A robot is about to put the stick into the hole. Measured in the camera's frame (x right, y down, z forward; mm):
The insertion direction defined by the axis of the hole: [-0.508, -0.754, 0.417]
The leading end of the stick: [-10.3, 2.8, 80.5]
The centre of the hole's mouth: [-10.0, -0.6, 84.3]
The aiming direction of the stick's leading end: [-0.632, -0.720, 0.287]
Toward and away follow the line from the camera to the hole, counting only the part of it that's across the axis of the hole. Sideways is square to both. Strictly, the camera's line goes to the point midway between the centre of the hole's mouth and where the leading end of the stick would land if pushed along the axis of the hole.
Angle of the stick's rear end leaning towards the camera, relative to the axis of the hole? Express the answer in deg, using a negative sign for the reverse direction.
-7
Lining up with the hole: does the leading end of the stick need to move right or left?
right
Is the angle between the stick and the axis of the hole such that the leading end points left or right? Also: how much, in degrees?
8° left
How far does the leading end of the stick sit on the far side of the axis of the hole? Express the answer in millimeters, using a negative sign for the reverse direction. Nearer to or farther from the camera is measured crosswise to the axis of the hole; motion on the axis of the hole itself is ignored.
-2.1
